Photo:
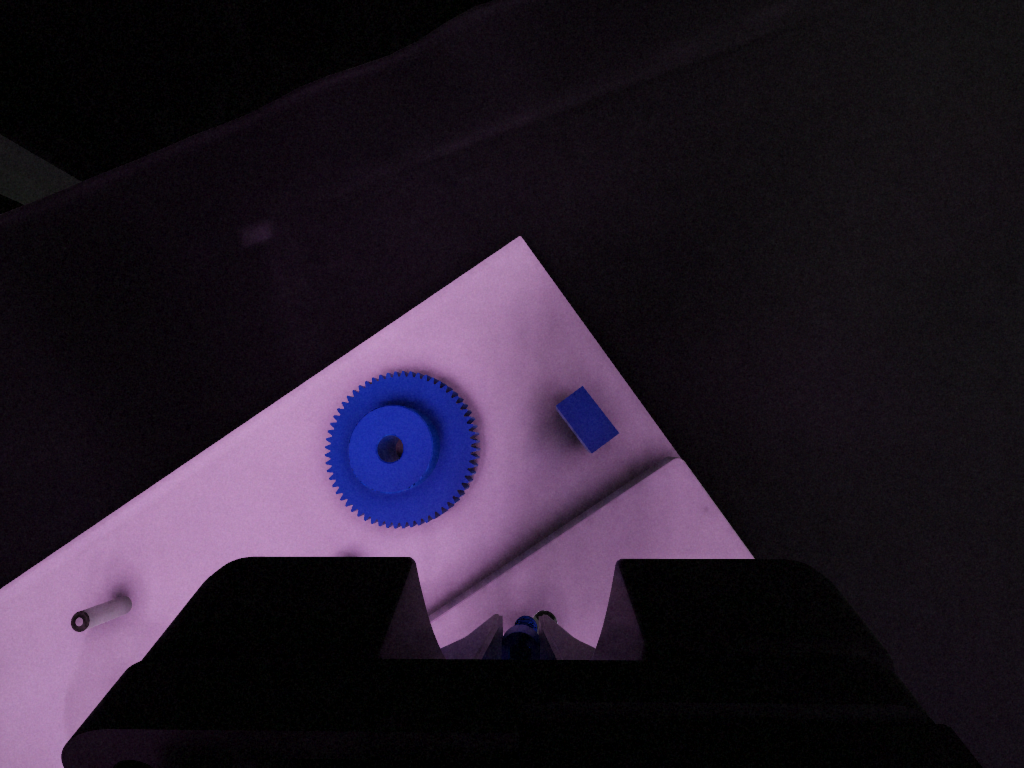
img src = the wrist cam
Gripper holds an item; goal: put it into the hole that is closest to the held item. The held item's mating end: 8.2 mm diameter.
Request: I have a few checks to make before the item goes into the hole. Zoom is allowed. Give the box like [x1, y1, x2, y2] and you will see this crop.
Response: [480, 580, 580, 680]
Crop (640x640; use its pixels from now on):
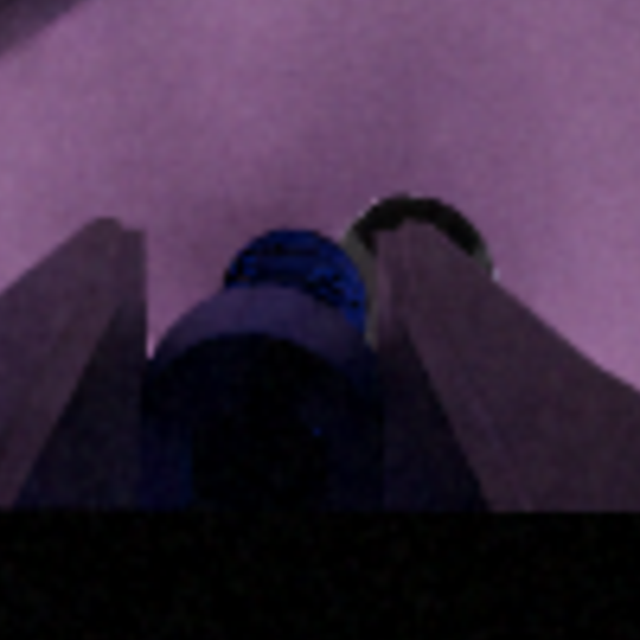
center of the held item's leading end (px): x=293, y=306
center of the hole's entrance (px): x=413, y=282
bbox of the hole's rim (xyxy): [333, 198, 493, 366]
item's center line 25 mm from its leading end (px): x=254, y=464
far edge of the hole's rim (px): x=402, y=366
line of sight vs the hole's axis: 20.3°
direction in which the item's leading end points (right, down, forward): [0.10, 0.22, 0.97]
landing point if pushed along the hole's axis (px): x=302, y=259
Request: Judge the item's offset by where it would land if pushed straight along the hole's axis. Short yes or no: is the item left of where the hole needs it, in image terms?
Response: Yes
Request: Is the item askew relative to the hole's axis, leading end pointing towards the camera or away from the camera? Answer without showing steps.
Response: away
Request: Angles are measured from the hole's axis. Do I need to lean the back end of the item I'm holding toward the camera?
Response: No.
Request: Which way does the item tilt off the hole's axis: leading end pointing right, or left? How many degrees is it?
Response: right, 1.0°
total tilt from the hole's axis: 5.5°
